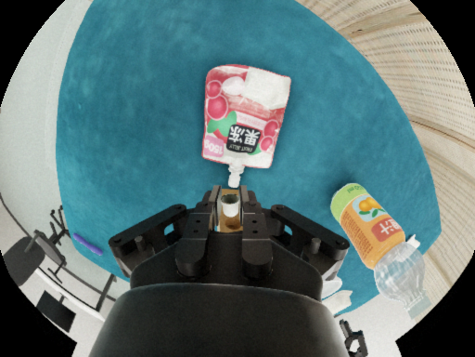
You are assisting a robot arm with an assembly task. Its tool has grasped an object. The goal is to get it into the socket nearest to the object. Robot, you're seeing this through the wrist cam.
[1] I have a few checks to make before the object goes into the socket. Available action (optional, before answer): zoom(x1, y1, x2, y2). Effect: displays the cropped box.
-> zoom(180, 170, 280, 270)
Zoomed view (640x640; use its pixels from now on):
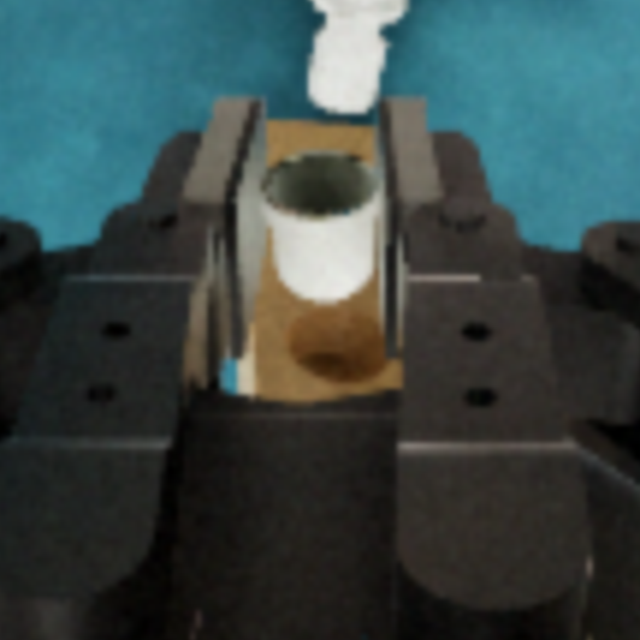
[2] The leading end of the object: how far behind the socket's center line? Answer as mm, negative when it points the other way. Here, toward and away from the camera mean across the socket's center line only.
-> 3
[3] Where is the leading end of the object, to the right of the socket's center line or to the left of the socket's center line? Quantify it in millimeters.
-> left, 4 mm
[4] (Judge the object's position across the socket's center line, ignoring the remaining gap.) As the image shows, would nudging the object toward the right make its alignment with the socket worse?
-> No
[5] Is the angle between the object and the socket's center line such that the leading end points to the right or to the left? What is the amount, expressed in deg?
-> right, 9 degrees
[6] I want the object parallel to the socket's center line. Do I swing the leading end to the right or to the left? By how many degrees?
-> left, 9 degrees
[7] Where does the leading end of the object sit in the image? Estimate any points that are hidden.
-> (325, 274)
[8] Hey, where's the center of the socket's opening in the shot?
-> (340, 343)
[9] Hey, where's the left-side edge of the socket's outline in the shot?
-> (285, 334)
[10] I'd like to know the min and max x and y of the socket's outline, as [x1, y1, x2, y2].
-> [286, 307, 393, 382]
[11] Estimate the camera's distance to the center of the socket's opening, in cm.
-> 16.9 cm
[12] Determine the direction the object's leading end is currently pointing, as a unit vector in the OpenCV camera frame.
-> [0.02, 0.87, 0.49]
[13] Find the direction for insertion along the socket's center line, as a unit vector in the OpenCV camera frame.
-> [-0.14, 0.88, 0.46]
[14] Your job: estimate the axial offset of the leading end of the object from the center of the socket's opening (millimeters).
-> 10 mm
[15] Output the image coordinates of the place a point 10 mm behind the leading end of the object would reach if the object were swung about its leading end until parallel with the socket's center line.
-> (334, 220)
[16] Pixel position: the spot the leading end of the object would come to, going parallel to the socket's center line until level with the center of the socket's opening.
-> (317, 324)
